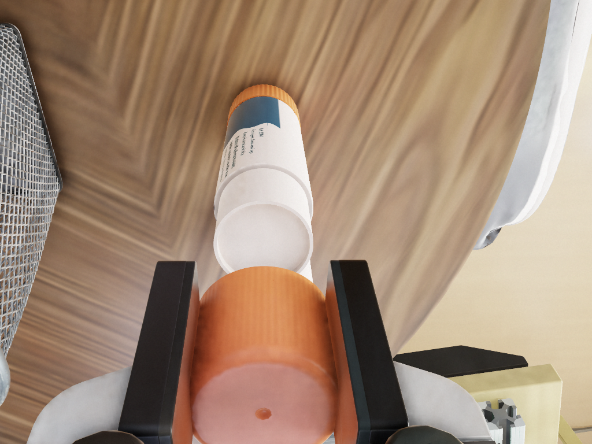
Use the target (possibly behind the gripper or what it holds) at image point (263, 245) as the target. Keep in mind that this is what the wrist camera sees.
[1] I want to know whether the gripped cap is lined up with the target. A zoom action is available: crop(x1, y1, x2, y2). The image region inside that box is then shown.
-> crop(110, 124, 430, 444)
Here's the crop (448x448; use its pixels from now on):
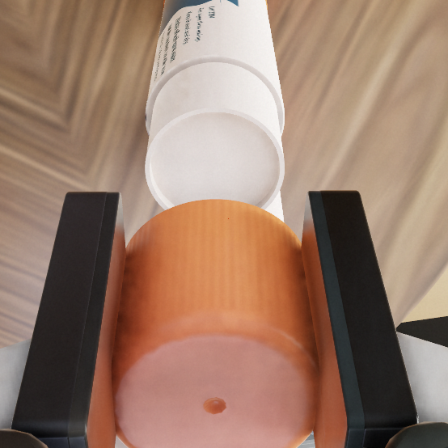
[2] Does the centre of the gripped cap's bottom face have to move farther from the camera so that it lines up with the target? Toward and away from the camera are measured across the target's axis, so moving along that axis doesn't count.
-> No
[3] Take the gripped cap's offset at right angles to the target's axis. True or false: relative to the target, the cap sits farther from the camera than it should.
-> True
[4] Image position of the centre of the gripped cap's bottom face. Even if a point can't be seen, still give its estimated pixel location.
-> [214, 276]
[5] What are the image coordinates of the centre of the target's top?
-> [215, 170]
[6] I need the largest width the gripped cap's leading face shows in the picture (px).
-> 189 px
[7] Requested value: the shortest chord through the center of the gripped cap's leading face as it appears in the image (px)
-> 148 px
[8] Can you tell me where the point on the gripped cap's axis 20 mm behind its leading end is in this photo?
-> [215, 379]
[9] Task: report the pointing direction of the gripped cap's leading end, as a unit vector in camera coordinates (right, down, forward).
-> [-0.05, -0.49, 0.87]
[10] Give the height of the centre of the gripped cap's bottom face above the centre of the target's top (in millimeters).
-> 24.0 mm
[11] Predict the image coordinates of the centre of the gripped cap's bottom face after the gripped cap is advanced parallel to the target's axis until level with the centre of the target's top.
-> [215, 189]
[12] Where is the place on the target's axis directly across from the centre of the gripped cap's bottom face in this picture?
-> [214, 255]
